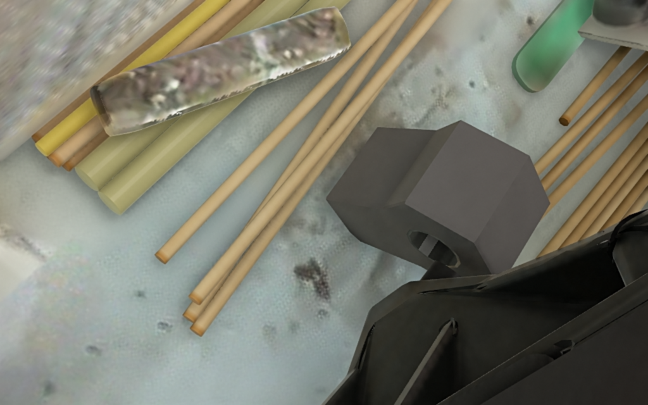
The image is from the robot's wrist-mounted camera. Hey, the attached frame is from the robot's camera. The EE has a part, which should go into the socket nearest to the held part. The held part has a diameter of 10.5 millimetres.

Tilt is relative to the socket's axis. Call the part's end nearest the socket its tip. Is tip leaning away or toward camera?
toward
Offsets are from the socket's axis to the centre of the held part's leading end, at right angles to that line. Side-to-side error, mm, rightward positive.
6.9 mm
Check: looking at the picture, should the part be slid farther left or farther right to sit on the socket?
Farther left
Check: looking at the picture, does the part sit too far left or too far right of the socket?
Too far right
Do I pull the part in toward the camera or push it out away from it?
Push it out away from the camera, 3.8 mm.
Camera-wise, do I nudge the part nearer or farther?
farther
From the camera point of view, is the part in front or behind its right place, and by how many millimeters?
In front, 3.8 mm
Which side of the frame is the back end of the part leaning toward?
Left
